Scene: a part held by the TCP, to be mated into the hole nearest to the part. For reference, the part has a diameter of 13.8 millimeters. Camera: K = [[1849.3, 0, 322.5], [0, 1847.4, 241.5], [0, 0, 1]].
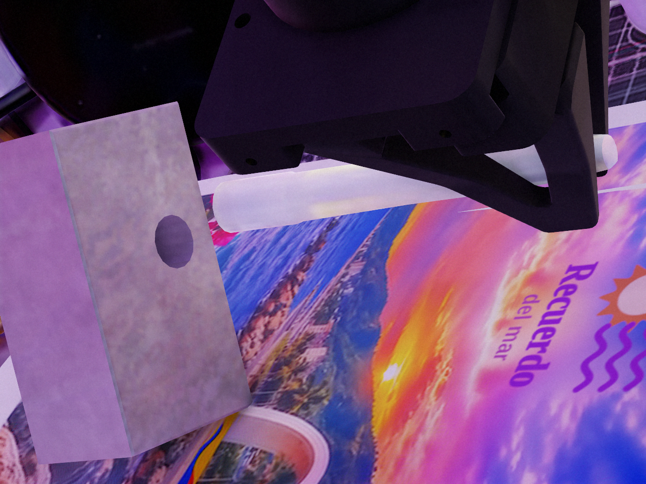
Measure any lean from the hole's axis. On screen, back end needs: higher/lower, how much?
Higher, 2°

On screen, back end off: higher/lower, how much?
Lower, 2°

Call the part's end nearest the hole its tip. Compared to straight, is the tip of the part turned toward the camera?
Yes

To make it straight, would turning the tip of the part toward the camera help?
No

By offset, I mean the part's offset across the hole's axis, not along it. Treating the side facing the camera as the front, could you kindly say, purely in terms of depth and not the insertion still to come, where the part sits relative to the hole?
In front of it

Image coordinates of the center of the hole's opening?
x=174, y=241

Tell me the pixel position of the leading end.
x=224, y=207

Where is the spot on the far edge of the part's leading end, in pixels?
x=239, y=204

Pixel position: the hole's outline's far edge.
x=193, y=237

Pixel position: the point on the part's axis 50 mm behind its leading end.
x=383, y=183

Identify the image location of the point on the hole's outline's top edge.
x=169, y=214

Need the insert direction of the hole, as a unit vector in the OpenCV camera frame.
[-0.75, 0.13, 0.65]

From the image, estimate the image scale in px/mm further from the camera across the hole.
2.6

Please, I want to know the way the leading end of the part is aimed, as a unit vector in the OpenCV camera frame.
[-0.83, 0.11, 0.55]

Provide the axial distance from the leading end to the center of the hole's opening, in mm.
22.4 mm

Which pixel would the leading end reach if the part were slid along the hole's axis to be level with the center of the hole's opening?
x=166, y=219

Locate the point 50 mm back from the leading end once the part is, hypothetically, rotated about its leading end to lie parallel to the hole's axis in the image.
x=367, y=178
